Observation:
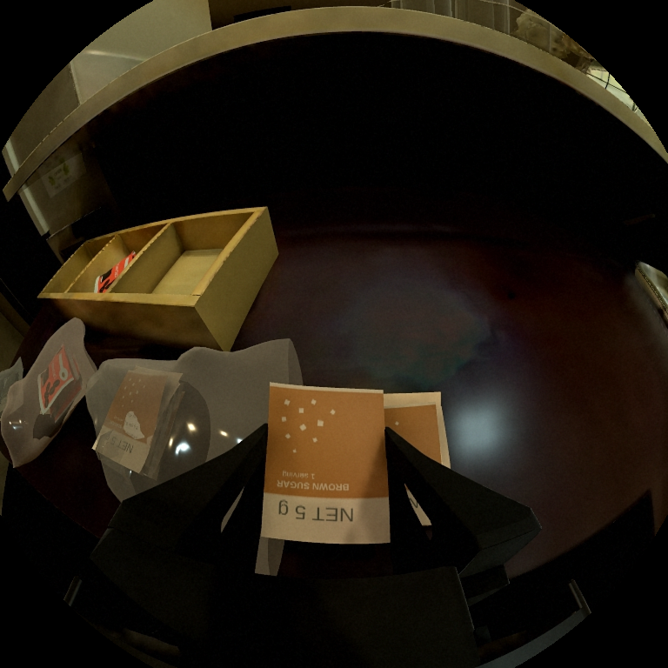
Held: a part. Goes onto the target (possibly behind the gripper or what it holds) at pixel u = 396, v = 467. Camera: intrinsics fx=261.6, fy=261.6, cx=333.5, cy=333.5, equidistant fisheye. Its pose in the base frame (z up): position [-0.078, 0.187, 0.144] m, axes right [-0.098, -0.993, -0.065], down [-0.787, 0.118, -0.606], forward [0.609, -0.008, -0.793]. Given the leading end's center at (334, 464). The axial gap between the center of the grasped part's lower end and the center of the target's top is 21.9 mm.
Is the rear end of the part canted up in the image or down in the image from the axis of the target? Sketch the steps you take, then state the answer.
Leading end at (334, 464)
10 mm back along its center line: (334, 462)
If it were straight, that would be at (332, 460)
The difference has a component of 1.6 px down in the image
At about 2.59 px/mm, that's 1.6 / 2.59 = 0.6 mm
Its rear end leans asin(0.6 / 10) = 3° that way, so its leading end points up in the image
Answer: down
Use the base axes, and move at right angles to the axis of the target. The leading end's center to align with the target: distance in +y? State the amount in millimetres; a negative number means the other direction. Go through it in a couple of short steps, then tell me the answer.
Move right ≈ 28.7 mm, along [-0.10, -1.00, 0.00]
Move down in the image ≈ -0.4 mm, along [-1.00, 0.10, 0.00]
y: 28.7 × -1.0 + -0.4 × 0.1 = -28.7 mm
Answer: -28.7
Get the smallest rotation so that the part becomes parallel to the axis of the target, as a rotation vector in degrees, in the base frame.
[-4, 4, 0]
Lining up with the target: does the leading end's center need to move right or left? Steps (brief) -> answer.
Leading end at (334, 464), target at (396, 467)
Gap along the axis ≈ 21.9 mm
Pushed straight on, it lands at (337, 471)
Its miss has a component of 59.8 px left
Scale that way ≈ 2.08 px/mm
Offset = 59.8 / 2.08 = 28.7 mm
Answer: right
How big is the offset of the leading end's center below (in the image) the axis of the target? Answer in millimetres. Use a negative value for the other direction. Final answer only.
0.4
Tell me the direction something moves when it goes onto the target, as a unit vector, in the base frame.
[0.00, 0.00, -1.00]
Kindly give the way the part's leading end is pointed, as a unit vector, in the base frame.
[0.07, 0.08, -0.99]
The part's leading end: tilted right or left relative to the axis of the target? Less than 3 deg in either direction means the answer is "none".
left
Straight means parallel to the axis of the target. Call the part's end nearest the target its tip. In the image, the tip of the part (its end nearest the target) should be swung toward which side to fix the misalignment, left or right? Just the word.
right
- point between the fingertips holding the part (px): (326, 436)
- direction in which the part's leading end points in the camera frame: [-0.02, 0.56, 0.83]
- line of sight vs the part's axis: 5 deg
